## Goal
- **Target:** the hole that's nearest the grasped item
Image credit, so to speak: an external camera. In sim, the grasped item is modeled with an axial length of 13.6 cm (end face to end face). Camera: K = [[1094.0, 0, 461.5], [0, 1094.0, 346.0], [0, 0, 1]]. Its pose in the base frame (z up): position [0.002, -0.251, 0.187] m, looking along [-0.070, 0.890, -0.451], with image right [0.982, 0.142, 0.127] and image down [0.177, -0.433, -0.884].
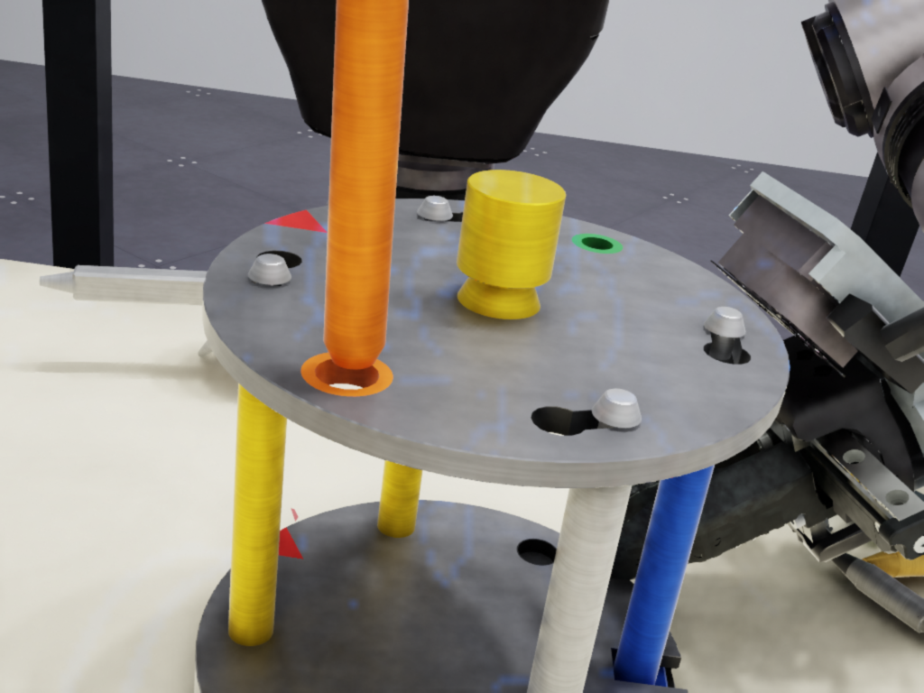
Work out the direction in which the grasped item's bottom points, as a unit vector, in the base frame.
[0.04, 0.01, -1.00]

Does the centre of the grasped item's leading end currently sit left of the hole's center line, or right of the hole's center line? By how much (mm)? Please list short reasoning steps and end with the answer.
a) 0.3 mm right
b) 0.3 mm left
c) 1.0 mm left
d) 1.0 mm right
Bottom at [353, 358], hole at [347, 373]
Gap along the axis ≈ 3.2 mm
Pushed straight in, it lands at [352, 373]
Its miss has a component of 4.9 px right
Scale that way ≈ 5.13 px/mm
Offset = 4.9 / 5.13 = 1.0 mm
Answer: d

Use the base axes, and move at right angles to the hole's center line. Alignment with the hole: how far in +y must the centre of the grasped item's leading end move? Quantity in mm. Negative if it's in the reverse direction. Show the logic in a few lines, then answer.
Move right ≈ -1.0 mm, along [0.98, 0.19, 0.00]
Move away from the camera ≈ -0.1 mm, along [-0.19, 0.98, 0.00]
y: -1.0 × 0.19 + -0.1 × 0.98 = -0.3 mm
Answer: -0.3

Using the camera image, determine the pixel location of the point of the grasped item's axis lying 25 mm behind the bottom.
[360, 239]

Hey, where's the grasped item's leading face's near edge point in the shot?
[352, 371]

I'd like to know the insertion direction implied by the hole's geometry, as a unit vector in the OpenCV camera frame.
[-0.13, 0.88, 0.45]

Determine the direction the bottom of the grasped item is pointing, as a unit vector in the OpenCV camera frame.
[-0.09, 0.89, 0.46]
